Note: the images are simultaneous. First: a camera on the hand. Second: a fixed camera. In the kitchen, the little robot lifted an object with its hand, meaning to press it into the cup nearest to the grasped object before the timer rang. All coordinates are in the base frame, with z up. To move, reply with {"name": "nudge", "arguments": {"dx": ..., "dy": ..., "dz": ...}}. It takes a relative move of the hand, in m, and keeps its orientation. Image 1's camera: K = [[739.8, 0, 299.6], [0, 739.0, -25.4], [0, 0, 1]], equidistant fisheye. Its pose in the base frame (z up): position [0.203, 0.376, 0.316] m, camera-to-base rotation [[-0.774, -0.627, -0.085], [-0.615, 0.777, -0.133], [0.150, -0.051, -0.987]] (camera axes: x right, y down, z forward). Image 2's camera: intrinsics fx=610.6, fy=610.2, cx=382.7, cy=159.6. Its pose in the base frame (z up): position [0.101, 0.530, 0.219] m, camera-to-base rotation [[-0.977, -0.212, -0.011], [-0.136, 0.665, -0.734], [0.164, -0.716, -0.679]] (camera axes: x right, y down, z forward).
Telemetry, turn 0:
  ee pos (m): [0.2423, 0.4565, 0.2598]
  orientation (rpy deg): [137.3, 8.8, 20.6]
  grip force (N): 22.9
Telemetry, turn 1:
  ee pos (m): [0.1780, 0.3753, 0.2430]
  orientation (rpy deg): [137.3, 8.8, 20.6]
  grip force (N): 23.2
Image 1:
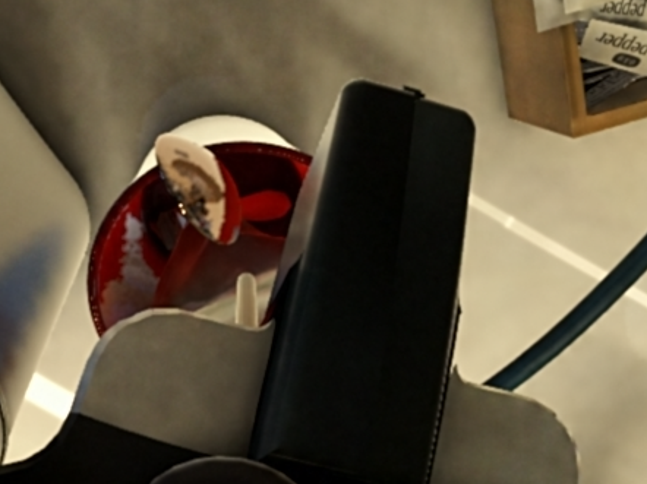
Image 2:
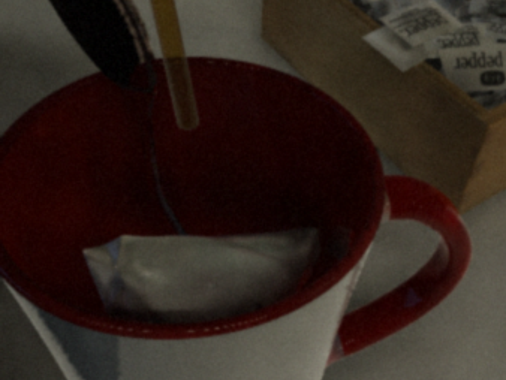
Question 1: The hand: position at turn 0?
[0.2423, 0.4565, 0.2598]
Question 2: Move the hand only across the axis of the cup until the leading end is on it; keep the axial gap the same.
{"name": "nudge", "arguments": {"dx": -0.0037, "dy": 0.0052, "dz": 0.0000}}
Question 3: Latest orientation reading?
[137.3, 8.8, 20.6]
